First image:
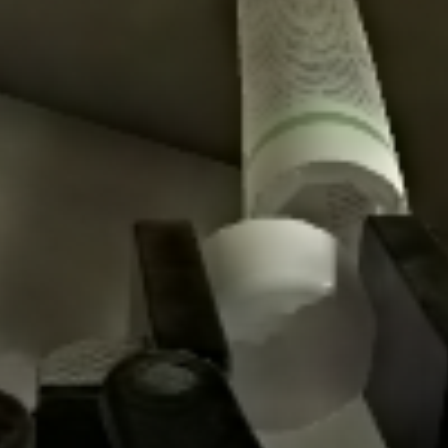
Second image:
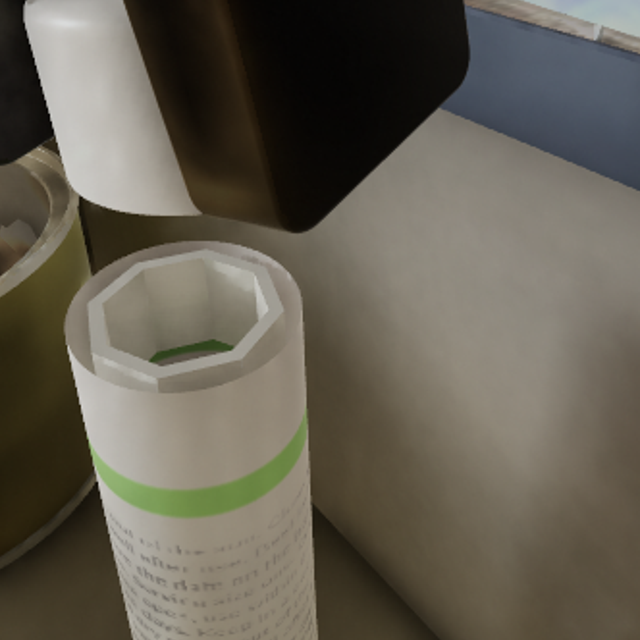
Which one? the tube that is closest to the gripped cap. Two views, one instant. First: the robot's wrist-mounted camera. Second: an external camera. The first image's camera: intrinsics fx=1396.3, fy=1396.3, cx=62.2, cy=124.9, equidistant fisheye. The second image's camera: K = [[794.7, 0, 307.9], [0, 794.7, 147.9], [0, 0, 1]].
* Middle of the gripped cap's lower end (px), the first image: [265, 298]
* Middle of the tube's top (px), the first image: [328, 231]
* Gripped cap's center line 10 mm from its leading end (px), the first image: [277, 342]
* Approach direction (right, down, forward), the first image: [0.09, -0.43, 0.90]
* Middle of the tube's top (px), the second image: [184, 306]
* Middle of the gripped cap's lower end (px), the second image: [224, 141]
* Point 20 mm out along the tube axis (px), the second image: [157, 122]
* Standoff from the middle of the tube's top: 21.7 mm
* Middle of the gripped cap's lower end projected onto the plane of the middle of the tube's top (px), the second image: [246, 357]
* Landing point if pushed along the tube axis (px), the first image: [260, 215]
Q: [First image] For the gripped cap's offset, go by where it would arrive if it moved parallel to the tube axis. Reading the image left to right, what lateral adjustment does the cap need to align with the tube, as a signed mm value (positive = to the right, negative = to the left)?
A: +9.3 mm
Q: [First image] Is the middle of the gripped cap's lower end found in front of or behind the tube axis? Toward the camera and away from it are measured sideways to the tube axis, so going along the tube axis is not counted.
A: In front
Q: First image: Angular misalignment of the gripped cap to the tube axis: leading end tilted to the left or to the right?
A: Left
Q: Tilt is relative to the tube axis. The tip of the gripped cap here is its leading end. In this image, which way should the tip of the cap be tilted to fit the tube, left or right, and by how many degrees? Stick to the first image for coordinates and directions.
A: Right, 6 degrees
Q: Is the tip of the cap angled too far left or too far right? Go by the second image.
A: Too far right
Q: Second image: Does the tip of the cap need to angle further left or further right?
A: Further left
